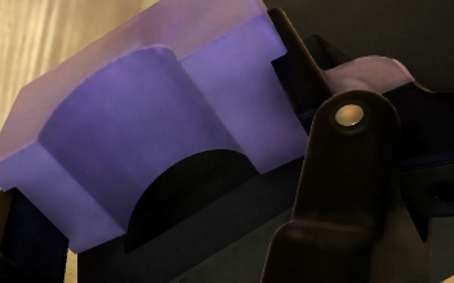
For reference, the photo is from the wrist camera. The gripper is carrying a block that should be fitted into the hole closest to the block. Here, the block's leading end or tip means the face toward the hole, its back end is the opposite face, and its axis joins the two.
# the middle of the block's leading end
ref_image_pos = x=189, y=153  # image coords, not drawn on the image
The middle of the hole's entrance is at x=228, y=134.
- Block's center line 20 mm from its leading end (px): x=150, y=104
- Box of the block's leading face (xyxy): [74, 56, 343, 258]
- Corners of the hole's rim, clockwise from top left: x=113, y=167, x=314, y=32, x=396, y=88, x=125, y=258
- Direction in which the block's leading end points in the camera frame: [0.57, 0.72, 0.40]
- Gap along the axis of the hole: 2 mm
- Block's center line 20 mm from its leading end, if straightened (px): x=149, y=104

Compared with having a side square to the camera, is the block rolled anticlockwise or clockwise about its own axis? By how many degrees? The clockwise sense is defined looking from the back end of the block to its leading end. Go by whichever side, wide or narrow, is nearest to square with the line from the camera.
21° clockwise

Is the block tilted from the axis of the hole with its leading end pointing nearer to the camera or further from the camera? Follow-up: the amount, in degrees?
1° further

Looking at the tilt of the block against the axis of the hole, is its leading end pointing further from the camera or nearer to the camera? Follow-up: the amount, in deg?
1° further

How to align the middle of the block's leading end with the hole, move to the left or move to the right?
Right

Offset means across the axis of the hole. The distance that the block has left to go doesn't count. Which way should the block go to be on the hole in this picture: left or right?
right

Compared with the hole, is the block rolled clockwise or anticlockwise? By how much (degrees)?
11° clockwise
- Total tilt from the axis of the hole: 1°
